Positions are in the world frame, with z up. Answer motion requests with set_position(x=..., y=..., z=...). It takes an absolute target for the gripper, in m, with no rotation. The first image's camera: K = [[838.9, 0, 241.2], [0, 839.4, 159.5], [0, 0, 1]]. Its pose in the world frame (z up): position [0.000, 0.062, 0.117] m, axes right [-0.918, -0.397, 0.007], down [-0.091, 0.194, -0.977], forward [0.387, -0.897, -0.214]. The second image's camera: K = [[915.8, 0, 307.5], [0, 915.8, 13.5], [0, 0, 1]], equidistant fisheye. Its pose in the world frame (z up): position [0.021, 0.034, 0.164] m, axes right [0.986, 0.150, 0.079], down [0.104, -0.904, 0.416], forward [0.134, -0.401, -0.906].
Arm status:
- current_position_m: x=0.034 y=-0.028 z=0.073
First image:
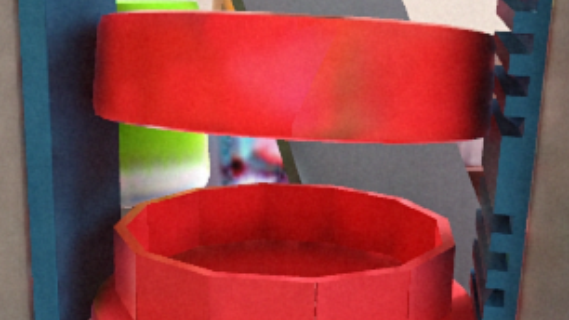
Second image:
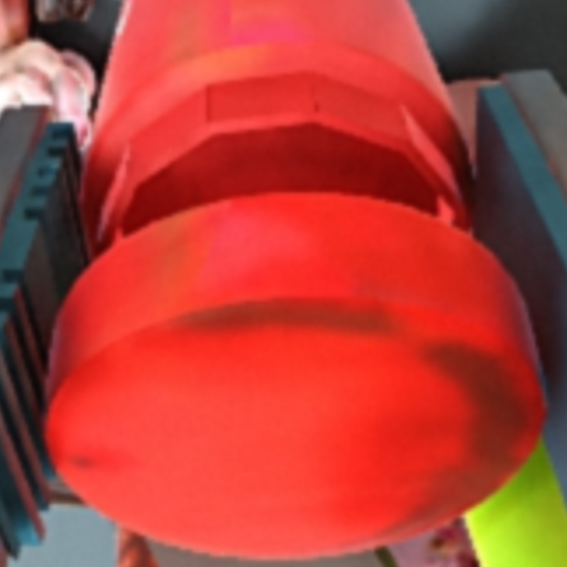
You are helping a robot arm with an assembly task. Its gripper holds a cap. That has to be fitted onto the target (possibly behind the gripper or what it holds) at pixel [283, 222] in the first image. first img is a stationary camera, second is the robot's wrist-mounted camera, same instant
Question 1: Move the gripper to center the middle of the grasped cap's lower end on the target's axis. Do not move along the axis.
set_position(x=0.034, y=-0.026, z=0.073)
